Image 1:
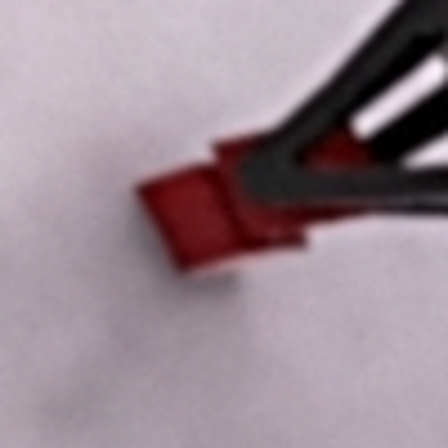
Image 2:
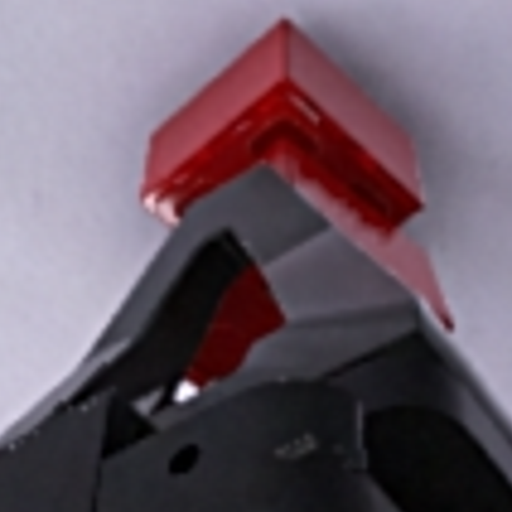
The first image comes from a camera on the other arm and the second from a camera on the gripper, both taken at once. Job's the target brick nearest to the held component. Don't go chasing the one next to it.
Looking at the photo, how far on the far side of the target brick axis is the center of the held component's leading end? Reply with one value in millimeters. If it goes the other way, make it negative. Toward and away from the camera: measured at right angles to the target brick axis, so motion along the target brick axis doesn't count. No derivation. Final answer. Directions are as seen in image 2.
6.7
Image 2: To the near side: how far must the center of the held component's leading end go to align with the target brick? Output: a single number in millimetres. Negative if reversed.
6.7
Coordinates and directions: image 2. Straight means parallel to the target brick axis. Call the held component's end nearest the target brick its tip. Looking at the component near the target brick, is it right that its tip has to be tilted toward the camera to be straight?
Yes
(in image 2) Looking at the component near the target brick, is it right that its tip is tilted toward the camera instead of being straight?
No
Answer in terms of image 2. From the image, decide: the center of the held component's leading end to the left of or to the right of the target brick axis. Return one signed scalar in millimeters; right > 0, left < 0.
0.6
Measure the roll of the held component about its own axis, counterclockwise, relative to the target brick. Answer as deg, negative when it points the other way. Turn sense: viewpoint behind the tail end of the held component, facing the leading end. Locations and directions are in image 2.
3
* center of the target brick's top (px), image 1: (261, 202)
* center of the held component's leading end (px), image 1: (260, 185)
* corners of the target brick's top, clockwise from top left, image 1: (208, 162), (265, 158), (314, 242), (256, 248)
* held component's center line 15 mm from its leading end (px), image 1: (320, 172)
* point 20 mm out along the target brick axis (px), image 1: (338, 178)
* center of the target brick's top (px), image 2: (282, 211)
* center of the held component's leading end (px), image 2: (286, 265)
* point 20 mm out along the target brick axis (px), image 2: (282, 293)
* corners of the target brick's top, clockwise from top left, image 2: (147, 209), (285, 92), (416, 213), (279, 315)
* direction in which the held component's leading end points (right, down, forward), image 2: [-0.10, -0.58, 0.81]
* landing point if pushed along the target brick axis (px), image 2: (286, 247)
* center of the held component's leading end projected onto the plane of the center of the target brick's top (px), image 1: (243, 191)
